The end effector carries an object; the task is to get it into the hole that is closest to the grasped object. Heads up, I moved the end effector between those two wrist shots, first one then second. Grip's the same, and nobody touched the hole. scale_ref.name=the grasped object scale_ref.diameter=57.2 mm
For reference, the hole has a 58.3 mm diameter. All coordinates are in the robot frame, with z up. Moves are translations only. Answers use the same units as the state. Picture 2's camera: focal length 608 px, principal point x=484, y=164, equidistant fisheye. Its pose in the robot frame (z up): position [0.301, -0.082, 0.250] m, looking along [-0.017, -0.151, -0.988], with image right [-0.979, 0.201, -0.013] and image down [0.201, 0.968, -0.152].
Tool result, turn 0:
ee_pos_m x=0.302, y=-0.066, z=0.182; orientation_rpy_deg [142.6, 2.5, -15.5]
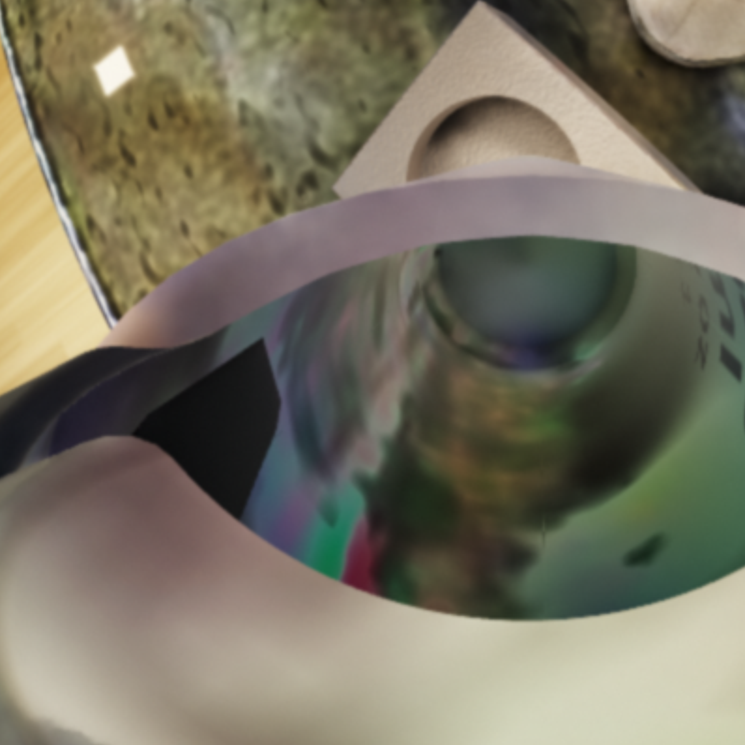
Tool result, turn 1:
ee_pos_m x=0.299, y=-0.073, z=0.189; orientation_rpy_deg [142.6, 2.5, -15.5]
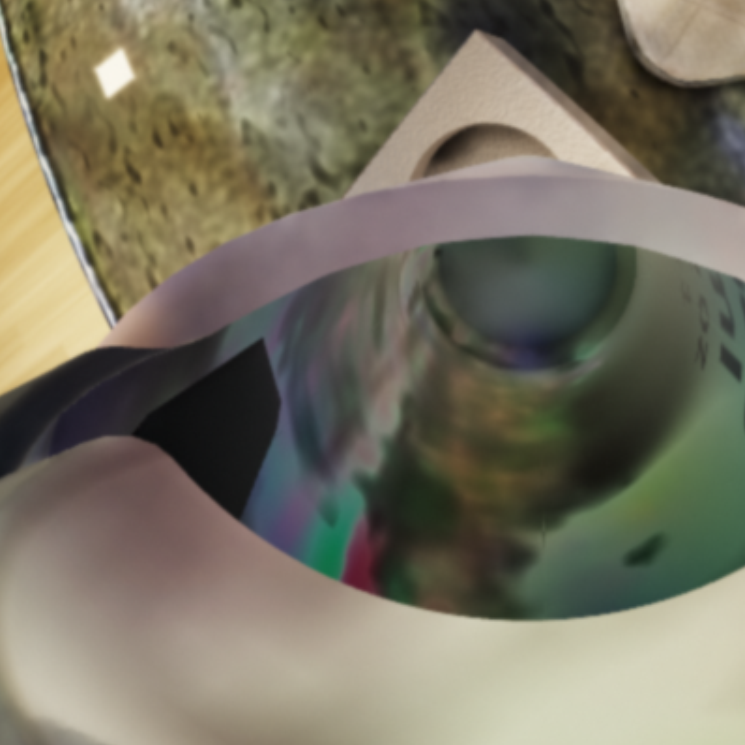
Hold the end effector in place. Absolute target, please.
x=0.299, y=-0.073, z=0.189
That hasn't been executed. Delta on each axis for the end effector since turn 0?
x=-0.003, y=-0.007, z=0.007
